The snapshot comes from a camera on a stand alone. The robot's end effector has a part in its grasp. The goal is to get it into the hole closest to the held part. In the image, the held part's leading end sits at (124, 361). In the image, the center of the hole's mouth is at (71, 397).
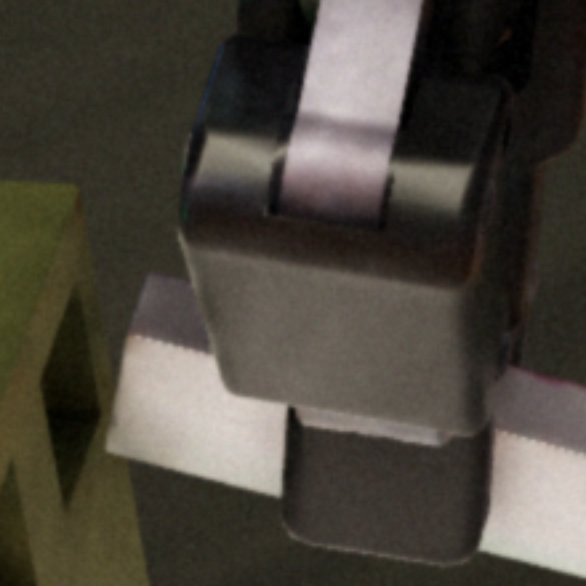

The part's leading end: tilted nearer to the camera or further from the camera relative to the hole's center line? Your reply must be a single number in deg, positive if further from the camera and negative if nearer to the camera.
-11

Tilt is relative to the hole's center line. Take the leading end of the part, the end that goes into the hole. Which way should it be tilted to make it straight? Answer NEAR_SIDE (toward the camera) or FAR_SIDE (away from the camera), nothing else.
FAR_SIDE

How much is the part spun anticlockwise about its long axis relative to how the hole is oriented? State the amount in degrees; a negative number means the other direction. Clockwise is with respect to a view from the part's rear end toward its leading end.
-9

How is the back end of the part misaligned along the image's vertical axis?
Tilted down

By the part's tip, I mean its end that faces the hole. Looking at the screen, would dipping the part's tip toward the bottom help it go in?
Yes

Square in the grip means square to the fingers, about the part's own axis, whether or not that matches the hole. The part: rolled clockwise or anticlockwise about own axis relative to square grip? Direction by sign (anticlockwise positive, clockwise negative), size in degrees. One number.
-8
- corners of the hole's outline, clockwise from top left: (76, 277), (101, 414), (65, 517), (39, 380)
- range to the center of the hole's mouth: 54.2 cm
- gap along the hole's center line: 5.2 mm
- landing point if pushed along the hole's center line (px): (79, 357)
